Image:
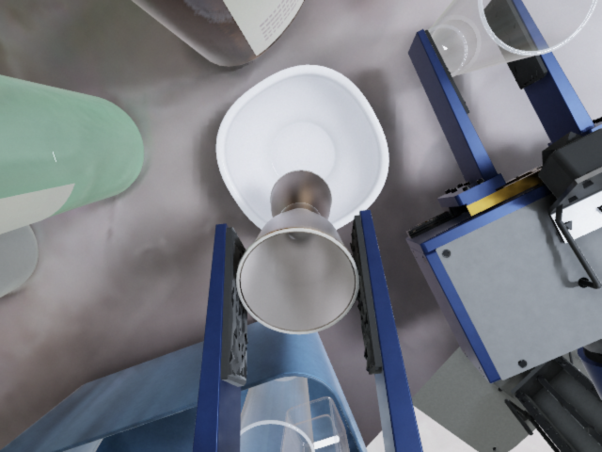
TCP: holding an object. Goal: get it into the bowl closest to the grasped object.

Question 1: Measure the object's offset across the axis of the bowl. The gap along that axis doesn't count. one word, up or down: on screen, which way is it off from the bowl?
down

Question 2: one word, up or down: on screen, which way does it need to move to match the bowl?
up

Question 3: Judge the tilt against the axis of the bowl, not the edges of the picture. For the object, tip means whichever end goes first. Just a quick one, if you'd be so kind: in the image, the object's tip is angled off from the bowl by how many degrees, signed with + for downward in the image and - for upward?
-10°

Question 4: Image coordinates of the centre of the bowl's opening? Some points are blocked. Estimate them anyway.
(302, 157)

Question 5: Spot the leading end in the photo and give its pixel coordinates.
(301, 200)

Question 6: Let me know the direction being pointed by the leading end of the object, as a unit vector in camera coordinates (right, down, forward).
[0.00, -0.40, 0.92]

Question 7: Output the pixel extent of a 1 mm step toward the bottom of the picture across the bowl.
1.7

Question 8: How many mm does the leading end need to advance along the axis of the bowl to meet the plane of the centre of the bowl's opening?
Can't tell exactly from nearly end-on: probably 11 to 35 mm. A side view would help.

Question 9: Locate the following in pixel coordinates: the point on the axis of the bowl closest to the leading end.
(302, 160)

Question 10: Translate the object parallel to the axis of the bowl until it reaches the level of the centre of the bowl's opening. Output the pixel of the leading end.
(301, 193)

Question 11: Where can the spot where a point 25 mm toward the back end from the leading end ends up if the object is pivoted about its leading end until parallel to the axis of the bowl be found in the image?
(300, 208)
